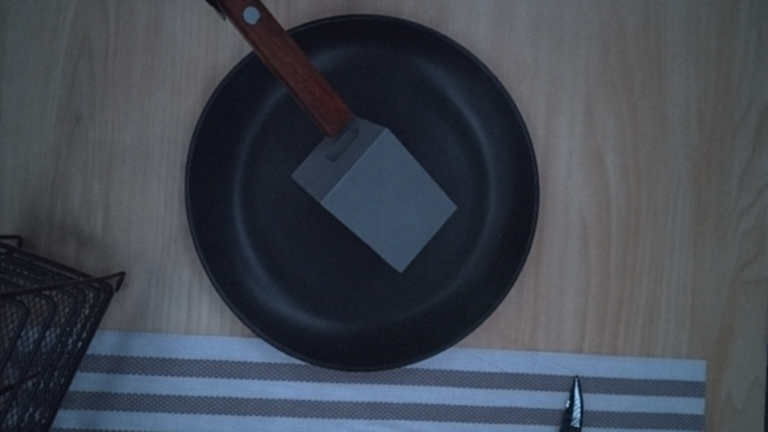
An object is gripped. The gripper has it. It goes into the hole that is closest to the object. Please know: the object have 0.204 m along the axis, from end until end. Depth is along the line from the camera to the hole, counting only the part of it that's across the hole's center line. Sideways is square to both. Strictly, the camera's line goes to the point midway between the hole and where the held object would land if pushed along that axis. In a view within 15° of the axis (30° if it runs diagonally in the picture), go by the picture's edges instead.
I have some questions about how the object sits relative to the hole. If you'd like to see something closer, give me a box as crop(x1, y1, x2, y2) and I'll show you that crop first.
crop(230, 30, 400, 200)
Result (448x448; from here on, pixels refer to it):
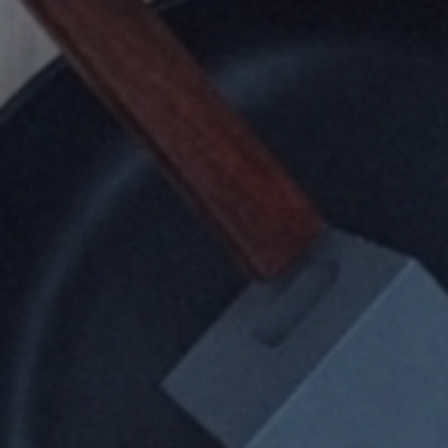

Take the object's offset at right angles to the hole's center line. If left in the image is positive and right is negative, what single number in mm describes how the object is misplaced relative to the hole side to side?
-5.3 mm

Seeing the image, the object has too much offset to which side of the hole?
The right

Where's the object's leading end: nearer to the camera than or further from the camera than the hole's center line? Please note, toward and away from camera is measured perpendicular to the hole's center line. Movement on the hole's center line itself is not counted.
further

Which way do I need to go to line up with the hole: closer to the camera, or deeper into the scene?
Closer to the camera.

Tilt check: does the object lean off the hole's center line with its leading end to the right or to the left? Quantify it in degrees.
left, 4°

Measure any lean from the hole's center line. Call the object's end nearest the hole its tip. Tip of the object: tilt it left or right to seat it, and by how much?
Right by 4°

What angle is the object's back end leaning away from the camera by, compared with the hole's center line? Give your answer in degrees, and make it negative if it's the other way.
4

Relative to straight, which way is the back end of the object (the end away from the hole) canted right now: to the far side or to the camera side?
Far side

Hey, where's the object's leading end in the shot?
[291, 254]

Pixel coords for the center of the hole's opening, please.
[296, 301]

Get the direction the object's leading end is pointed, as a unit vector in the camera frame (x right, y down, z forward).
[0.57, 0.65, 0.51]

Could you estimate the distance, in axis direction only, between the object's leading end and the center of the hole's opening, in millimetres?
3.6 mm

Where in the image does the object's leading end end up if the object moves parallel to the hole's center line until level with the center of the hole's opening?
[303, 267]

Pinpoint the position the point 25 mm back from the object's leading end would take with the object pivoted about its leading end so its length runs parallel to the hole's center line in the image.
[196, 155]

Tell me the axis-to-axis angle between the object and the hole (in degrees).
6°
